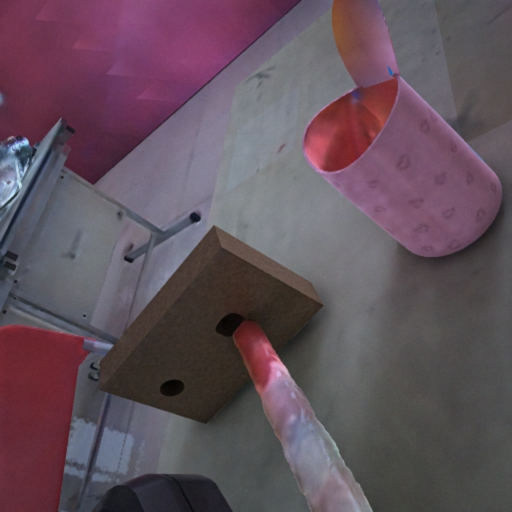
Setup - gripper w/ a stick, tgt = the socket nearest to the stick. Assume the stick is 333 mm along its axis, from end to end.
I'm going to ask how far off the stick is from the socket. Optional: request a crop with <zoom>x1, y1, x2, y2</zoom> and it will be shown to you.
<zoom>170, 260, 330, 420</zoom>
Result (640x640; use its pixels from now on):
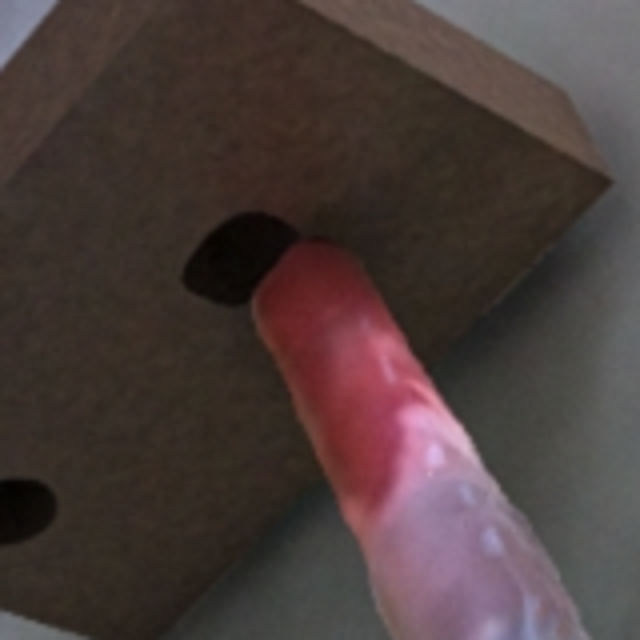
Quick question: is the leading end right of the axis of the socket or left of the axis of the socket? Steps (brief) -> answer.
Leading end at (307, 288), socket at (242, 260)
Gap along the axis ≈ 3.6 mm
Pushed straight in, it lands at (302, 274)
Its miss has a component of 53.4 px right
Scale that way ≈ 6.11 px/mm
Offset = 53.4 / 6.11 = 8.7 mm
So: Right
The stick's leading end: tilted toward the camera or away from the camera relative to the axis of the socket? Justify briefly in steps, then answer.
Leading end at (307, 288)
50 mm back along its center line: (399, 461)
If it were straight, that would be at (387, 525)
The difference has a component of 48.4 px toward the camera
At about 4.51 px/mm, that's 48.4 / 4.51 = 10.7 mm
Its rear end leans asin(10.7 / 50) = 12° that way, so its leading end points away from the camera
So: Away
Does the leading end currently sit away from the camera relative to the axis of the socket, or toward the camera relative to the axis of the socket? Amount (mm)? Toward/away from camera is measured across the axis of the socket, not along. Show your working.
Leading end at (307, 288), socket at (242, 260)
Gap along the axis ≈ 3.6 mm
Pushed straight in, it lands at (302, 274)
Its miss has a component of 32.2 px away from the camera
Scale that way ≈ 4.39 px/mm
Offset = 32.2 / 4.39 = 7.3 mm
So: Away, 7.3 mm
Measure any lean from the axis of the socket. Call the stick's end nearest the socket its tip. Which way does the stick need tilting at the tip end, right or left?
Right
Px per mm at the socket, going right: 6.2
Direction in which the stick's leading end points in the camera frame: [-0.27, -0.35, 0.90]
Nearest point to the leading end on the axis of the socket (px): (246, 275)
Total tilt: 13 deg
